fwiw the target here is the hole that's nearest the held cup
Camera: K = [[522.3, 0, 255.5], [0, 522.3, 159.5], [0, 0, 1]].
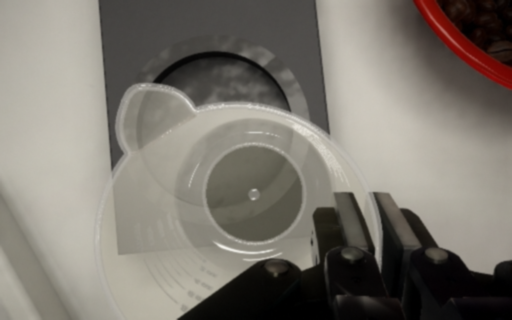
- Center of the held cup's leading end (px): (254,194)
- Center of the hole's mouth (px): (214,128)
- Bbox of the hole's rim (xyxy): [136, 51, 292, 207]
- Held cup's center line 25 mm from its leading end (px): (250,205)
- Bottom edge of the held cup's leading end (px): (254,256)
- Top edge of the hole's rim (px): (214,51)
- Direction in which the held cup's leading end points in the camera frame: [0.06, -0.11, 0.99]
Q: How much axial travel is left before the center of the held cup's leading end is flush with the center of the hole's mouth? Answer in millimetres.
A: Unclear from nearly end-on: about 0 to 18 mm. A side view would settle it.
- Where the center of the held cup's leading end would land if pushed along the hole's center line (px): (254,194)
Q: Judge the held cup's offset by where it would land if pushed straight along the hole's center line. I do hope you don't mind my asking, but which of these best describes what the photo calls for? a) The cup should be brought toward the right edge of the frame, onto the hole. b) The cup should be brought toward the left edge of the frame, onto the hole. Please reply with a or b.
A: b
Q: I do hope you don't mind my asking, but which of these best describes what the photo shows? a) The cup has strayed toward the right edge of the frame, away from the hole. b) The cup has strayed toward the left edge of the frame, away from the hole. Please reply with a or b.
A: a
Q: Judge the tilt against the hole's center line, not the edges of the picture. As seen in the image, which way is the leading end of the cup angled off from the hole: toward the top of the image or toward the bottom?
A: top
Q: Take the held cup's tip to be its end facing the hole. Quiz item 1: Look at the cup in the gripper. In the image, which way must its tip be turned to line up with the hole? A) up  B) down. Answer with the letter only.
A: B
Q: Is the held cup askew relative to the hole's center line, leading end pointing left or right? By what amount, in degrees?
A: 1.2° right
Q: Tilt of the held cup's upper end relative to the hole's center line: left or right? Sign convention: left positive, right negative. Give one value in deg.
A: 1.2
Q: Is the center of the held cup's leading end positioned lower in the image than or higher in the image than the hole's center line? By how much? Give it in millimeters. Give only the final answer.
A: 30.3 mm lower
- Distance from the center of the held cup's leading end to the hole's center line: 35.7 mm
